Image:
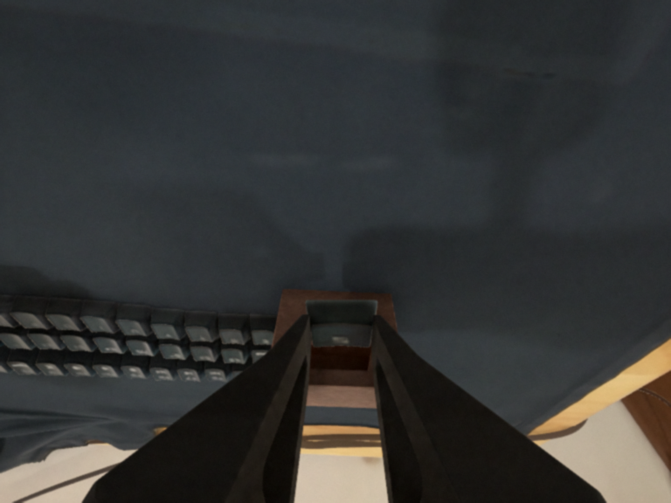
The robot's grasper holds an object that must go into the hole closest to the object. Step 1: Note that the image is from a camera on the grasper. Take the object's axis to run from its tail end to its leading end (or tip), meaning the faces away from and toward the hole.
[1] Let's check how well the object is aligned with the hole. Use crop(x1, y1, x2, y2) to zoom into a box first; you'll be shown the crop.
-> crop(300, 280, 430, 410)
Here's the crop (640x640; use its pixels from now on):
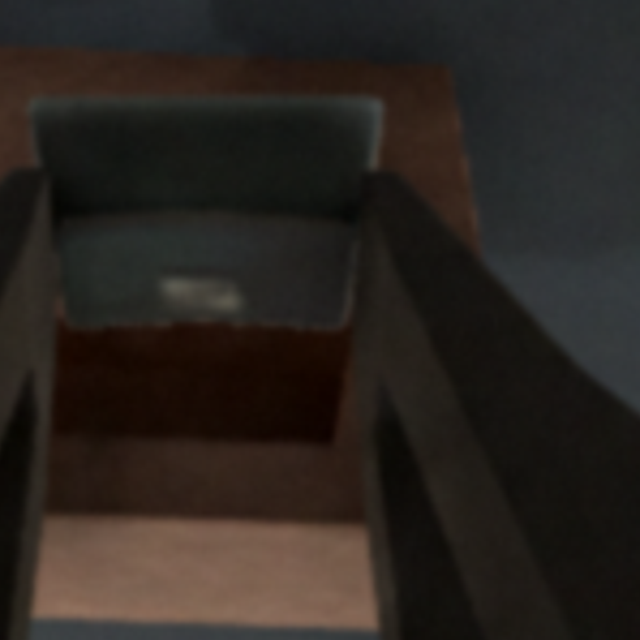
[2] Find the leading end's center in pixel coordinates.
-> x=205, y=284
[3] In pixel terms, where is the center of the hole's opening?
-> x=195, y=371
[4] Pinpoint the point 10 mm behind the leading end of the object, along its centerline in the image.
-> x=205, y=205
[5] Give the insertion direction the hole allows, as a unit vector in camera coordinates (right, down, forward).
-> [-0.05, 0.75, 0.66]
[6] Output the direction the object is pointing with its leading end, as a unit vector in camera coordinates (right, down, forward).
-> [0.01, 0.80, 0.60]
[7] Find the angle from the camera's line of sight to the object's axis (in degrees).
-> 36.4
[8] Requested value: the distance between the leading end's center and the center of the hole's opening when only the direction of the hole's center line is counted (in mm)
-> 13.0
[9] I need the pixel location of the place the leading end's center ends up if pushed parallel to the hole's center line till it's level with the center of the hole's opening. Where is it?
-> x=195, y=366
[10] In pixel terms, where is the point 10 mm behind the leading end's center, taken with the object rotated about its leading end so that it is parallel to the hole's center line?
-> x=213, y=213
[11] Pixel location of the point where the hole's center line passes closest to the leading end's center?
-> x=205, y=289
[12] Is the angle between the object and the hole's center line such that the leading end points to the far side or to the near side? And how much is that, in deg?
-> 3.4 deg to the near side
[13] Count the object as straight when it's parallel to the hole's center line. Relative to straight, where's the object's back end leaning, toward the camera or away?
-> It's leaning away from the camera.
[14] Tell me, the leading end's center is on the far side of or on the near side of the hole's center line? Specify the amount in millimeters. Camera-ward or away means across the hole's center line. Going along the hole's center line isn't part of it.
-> 0.5 mm to the far side
